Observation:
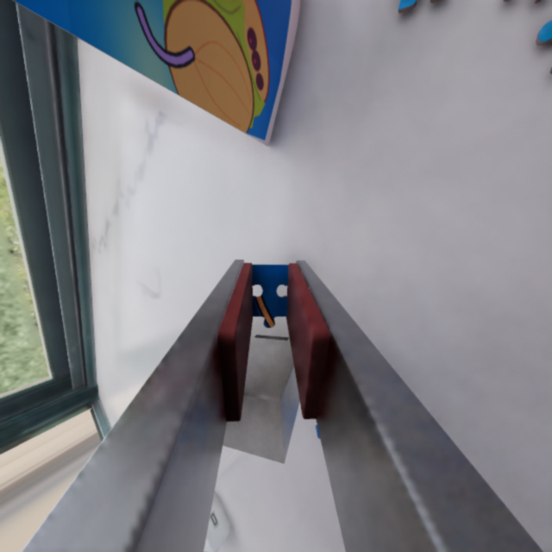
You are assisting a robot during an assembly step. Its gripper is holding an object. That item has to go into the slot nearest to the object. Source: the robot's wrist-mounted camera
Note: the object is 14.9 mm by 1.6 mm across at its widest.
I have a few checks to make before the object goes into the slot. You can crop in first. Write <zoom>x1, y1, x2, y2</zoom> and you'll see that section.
<zoom>220, 230, 400, 410</zoom>
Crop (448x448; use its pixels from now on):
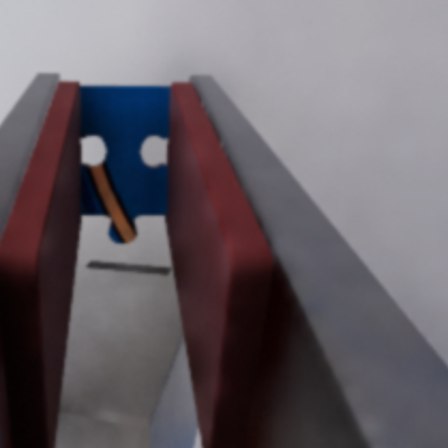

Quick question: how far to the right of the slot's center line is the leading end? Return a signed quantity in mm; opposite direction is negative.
-0.6

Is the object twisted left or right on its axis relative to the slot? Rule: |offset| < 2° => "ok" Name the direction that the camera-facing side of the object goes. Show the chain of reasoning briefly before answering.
Across its leading end, its midline runs from [108, 242] to [136, 241]
Matched to the slot, that would run from [109, 240] to [135, 243]
So it's rolled about 21° right
Final answer: right

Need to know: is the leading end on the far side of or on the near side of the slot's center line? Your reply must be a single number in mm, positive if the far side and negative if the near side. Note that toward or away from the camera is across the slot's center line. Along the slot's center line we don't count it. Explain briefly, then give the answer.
Leading end at [122, 242], slot at [127, 267]
Gap along the axis ≈ 9.8 mm
Pushed straight in, it lands at [126, 299]
Its miss has a component of 31.6 px to the near side
Scale that way ≈ 2.77 px/mm
Offset = 31.6 / 2.77 = 11.4 mm
Final answer: -11.4

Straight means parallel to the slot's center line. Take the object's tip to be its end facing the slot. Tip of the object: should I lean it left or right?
Right.

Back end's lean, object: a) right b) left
a

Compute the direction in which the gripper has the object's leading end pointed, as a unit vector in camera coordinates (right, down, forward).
[-0.01, 0.99, 0.12]

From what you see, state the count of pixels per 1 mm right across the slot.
5.4

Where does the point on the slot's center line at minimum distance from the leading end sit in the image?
[124, 217]
